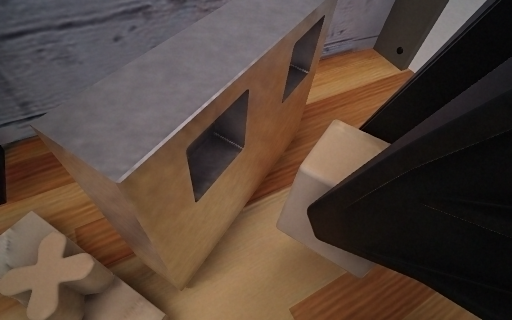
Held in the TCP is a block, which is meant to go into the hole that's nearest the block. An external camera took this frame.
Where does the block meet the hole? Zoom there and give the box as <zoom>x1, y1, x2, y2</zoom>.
<zoom>130, 30, 390, 290</zoom>
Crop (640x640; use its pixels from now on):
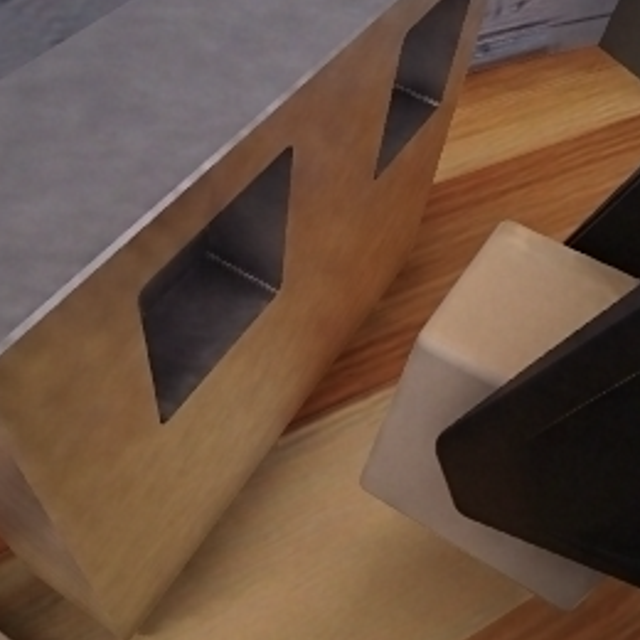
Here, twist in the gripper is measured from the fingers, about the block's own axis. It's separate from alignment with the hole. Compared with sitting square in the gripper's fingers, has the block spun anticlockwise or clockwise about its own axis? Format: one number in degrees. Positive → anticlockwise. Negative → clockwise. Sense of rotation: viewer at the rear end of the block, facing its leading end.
-6
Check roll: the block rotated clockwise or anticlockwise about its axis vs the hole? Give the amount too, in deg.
clockwise, 12°
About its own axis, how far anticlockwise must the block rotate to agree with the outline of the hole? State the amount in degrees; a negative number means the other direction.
12
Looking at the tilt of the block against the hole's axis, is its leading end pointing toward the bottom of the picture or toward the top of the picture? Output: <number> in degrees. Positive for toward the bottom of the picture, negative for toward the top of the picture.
0
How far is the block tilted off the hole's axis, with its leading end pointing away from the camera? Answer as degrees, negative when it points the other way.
1
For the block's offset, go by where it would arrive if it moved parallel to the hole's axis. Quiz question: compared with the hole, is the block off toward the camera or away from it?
Away from it
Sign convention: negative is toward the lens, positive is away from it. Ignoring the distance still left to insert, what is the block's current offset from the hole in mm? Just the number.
5.1
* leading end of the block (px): (428, 350)
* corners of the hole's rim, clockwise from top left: (136, 292), (294, 140), (281, 289), (161, 428)
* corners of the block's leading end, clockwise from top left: (505, 211), (436, 362), (352, 489), (417, 331)
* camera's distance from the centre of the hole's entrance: 9.5 cm
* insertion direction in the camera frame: [-0.85, -0.47, 0.25]
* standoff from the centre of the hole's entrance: 27.9 mm
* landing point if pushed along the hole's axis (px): (257, 258)
